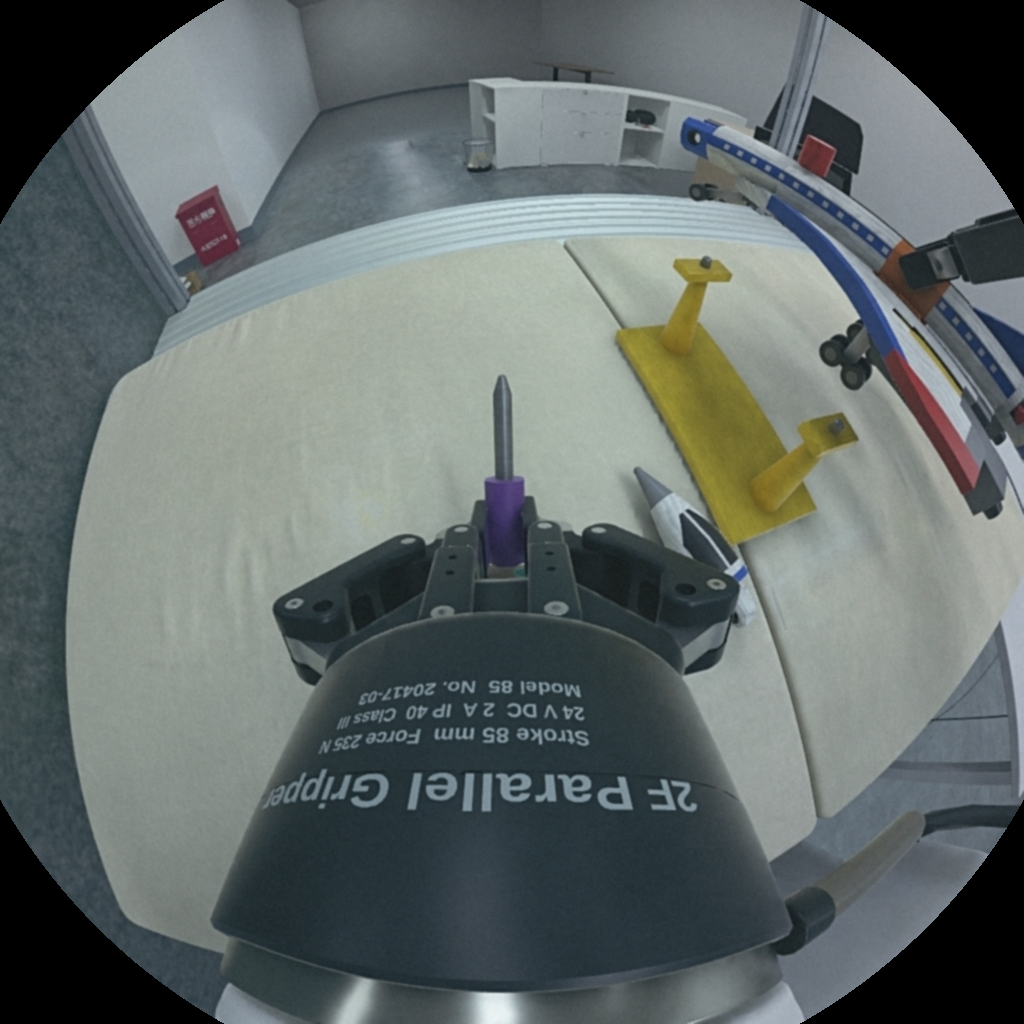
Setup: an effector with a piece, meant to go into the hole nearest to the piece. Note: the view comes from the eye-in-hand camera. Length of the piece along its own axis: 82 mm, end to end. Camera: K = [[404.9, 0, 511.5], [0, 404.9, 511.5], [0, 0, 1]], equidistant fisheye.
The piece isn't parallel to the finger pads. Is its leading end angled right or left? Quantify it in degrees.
Left, 1°
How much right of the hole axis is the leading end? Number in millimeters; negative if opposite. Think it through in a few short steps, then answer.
Leading end at (506, 559), hole at (535, 572)
Gap along the axis ≈ 5.9 mm
Pushed straight in, it lands at (506, 572)
Its miss has a component of 29.1 px left
Scale that way ≈ 2.17 px/mm
Offset = 29.1 / 2.17 = 13.4 mm
Answer: -13.4
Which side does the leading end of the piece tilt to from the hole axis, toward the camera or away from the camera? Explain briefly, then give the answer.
If it were straight, the piece would be seen about 77° from end-on
It's seen about 67° from end-on
Its back end leans 77 - 67 = 10° toward the camera, so its leading end points away from the camera
Answer: Away
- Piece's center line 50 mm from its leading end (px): (503, 450)
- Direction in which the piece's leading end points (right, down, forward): [0.02, 0.96, 0.27]
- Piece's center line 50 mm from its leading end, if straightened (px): (506, 449)
